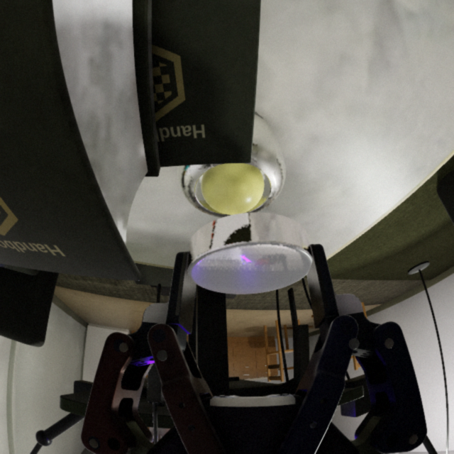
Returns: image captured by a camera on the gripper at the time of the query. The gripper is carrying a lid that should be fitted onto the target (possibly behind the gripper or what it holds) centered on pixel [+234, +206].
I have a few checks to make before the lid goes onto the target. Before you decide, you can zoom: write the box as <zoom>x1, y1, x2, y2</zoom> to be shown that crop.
<zoom>170, 130, 380, 340</zoom>
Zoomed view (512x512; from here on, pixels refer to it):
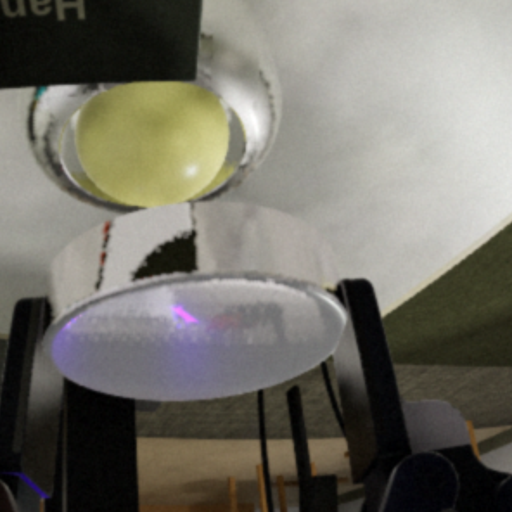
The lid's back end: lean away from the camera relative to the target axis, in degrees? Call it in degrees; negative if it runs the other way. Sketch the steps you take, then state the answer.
Leading end at [192, 291]
10 mm back along its center line: [195, 333]
If it were straight, that would be at [196, 333]
The difference has a component of 0.1 px toward the camera
At about 1.96 px/mm, that's 0.1 / 1.96 = 0.1 mm
Its back end leans asin(0.1 / 10) = 1° that way, so its leading end points away from the camera
Answer: -1
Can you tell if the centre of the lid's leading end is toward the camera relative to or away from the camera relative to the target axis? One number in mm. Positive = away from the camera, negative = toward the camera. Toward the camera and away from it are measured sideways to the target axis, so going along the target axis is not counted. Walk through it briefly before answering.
Leading end at [192, 291], target at [155, 187]
Gap along the axis ≈ 32.2 mm
Pushed straight on, it lands at [180, 178]
Its miss has a component of 6.7 px toward the camera
Scale that way ≈ 2.53 px/mm
Offset = 6.7 / 2.53 = 2.6 mm
Answer: -2.6
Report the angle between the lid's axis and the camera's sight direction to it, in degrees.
61°
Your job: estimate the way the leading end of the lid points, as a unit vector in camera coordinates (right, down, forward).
[-0.03, -0.82, 0.57]
